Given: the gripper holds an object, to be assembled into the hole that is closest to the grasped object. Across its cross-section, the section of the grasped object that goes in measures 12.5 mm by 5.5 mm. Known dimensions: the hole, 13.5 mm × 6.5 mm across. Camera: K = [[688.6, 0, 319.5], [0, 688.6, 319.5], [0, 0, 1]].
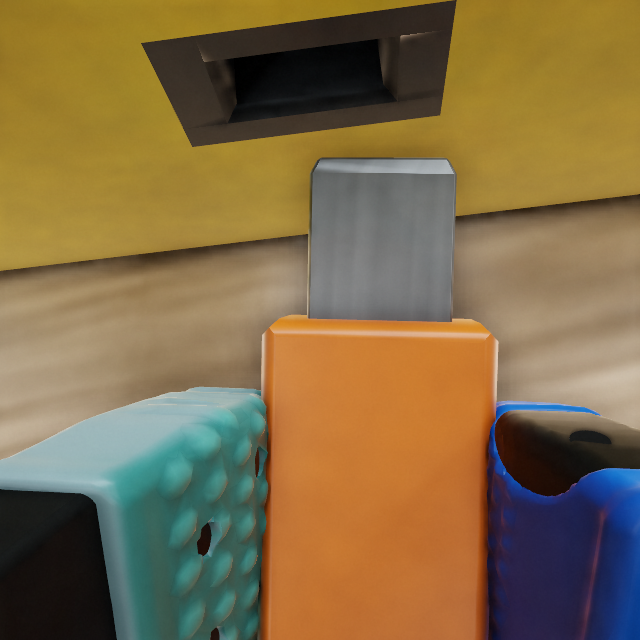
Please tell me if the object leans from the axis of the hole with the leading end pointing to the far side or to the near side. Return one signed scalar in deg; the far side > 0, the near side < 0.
-20

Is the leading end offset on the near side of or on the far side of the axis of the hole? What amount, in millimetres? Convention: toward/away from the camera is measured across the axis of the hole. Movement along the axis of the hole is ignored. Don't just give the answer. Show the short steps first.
Leading end at x=383, y=161, hole at x=306, y=83
Gap along the axis ≈ 5.9 mm
Pushed straight in, it lands at x=375, y=103
Its miss has a component of 30.2 px to the far side
Scale that way ≈ 6.84 px/mm
Offset = 30.2 / 6.84 = 4.4 mm
So: Far side, 4.4 mm

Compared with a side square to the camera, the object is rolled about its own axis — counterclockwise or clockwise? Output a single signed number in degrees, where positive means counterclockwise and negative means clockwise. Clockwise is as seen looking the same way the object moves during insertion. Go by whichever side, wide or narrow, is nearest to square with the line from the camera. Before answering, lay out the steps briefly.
Across its leading end, its midline runs from x=313, y=160 to x=454, y=161
Square to the camera, that would run from x=312, y=160 to x=454, y=161
So it's rolled about 1° counterclockwise
So: 1
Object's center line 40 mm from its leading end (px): x=372, y=601
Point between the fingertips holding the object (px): x=377, y=450
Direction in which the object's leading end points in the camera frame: [0.02, -1.00, -0.06]
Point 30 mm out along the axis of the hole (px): x=342, y=432
